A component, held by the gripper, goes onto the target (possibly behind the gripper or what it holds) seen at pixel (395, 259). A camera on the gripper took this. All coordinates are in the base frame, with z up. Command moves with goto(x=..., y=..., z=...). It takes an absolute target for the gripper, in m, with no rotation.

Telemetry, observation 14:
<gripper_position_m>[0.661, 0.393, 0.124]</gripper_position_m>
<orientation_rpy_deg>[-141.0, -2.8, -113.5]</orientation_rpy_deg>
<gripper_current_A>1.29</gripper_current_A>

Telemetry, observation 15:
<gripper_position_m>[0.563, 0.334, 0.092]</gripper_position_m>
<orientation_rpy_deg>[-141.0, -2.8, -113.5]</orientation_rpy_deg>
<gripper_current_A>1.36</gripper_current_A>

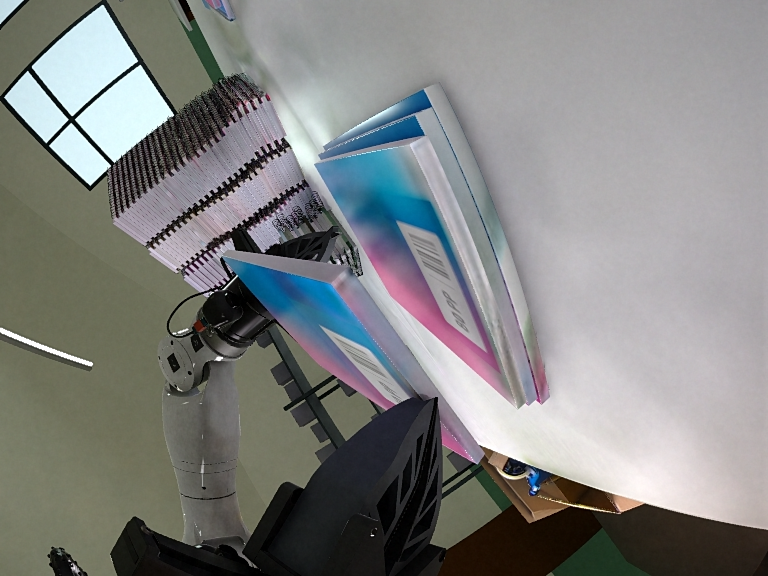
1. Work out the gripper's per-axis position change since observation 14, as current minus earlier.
[-0.098, -0.059, -0.032]
